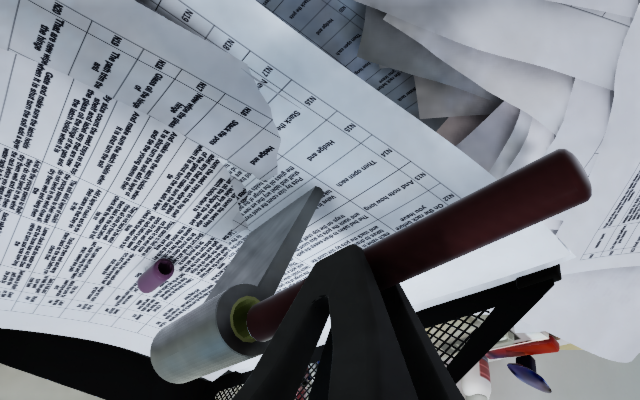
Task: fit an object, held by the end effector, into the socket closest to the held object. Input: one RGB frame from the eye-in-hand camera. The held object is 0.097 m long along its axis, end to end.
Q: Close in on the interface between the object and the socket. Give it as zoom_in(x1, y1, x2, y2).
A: zoom_in(190, 270, 300, 380)
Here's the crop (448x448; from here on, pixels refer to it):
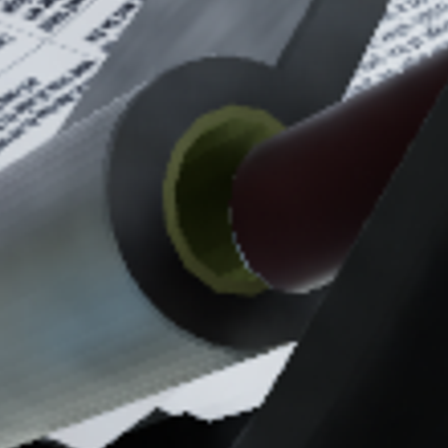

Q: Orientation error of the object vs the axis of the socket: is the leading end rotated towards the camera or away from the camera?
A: towards

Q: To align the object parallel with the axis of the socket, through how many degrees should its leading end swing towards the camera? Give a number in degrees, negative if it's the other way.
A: -9.3
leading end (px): x=275, y=220
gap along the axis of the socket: 3.9 mm
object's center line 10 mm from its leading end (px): x=363, y=178
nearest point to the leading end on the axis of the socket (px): x=267, y=185

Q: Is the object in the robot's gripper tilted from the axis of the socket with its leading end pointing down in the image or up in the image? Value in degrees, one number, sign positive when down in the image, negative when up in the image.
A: +0.4
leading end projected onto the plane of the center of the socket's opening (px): x=248, y=232
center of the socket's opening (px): x=241, y=198
